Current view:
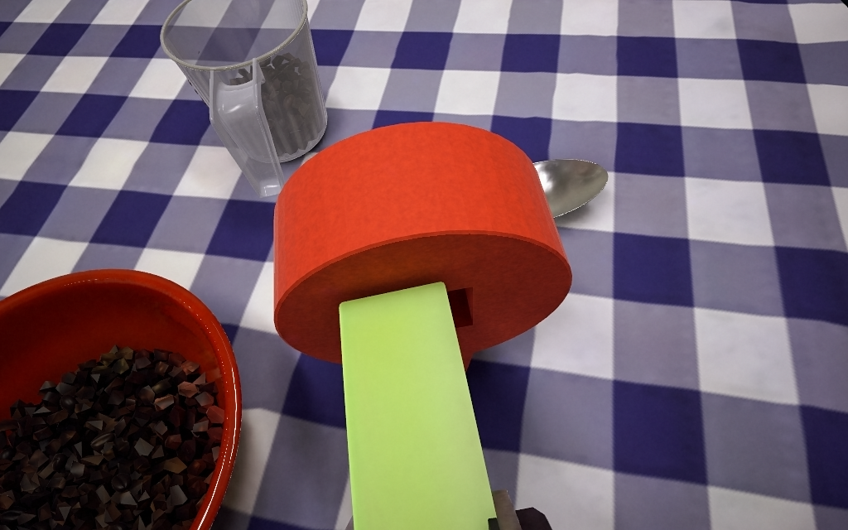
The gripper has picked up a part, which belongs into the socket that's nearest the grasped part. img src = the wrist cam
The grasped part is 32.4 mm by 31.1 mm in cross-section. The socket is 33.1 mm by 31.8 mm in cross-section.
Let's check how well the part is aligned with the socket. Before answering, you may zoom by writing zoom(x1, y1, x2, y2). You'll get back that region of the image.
zoom(260, 140, 630, 510)
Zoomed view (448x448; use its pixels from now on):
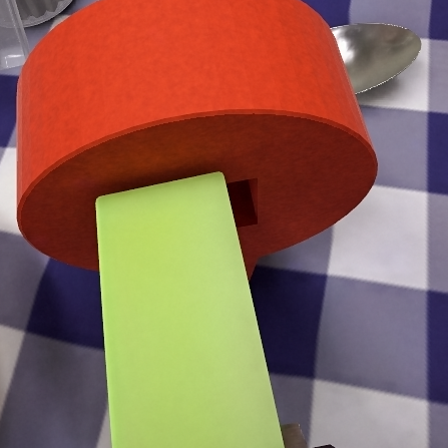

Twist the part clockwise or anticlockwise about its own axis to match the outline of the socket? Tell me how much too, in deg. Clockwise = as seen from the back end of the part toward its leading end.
0°

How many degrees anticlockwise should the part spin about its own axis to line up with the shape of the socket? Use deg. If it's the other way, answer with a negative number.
0

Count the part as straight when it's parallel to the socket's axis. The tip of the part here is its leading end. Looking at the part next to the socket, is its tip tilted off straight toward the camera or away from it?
Its tip is tilted off away from the camera.

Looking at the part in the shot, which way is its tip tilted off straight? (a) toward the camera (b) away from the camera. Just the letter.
b

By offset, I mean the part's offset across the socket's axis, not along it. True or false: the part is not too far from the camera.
True

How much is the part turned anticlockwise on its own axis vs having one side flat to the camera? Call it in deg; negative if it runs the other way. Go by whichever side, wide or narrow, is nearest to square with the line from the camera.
+5
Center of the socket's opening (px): (201, 212)
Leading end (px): (168, 209)
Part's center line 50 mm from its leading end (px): (198, 405)
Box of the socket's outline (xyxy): [134, 177, 258, 242]
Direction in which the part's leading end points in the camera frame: [-0.16, -0.80, 0.58]
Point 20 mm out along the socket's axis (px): (212, 279)
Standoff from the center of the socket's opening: 3 mm
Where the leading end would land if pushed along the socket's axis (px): (167, 199)
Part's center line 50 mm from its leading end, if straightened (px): (196, 409)
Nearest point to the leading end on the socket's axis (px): (203, 222)
